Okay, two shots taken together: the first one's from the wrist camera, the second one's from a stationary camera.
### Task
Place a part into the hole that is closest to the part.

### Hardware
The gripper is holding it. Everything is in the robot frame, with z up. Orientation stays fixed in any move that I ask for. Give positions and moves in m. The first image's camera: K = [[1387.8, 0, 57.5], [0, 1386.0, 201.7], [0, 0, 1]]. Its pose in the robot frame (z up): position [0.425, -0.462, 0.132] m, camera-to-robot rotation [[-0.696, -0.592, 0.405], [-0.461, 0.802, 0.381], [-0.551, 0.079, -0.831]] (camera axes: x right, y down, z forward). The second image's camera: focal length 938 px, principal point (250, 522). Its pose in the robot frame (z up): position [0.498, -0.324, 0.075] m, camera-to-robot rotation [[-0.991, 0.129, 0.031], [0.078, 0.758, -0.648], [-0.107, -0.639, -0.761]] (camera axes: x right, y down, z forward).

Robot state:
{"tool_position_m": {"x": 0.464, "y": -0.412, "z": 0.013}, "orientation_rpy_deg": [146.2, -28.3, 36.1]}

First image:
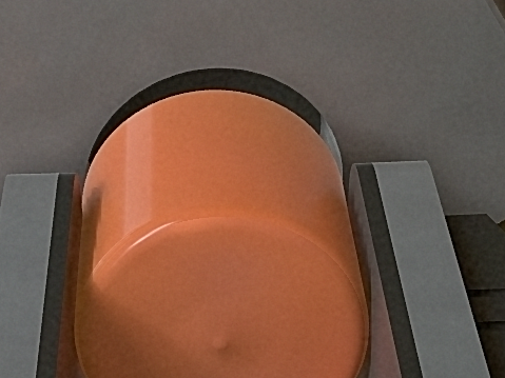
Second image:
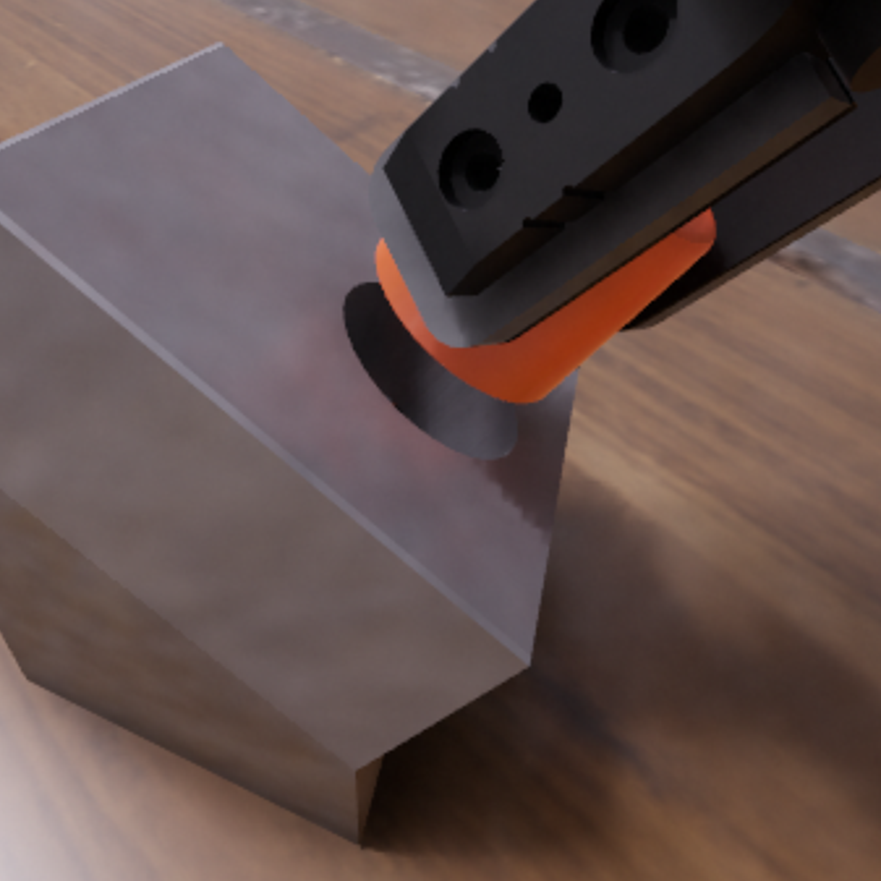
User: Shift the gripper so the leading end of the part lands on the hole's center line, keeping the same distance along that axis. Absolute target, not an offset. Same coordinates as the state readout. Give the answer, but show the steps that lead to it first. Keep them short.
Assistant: Now at {"x": 0.464, "y": -0.412, "z": 0.013}
Move by {"x": -0.001, "y": 0.001, "z": -0.001}
x: 0.464 - 0.001 = 0.463
y: -0.412 + 0.001 = -0.411
z: 0.013 - 0.001 = 0.012
Final answer: {"x": 0.463, "y": -0.411, "z": 0.012}
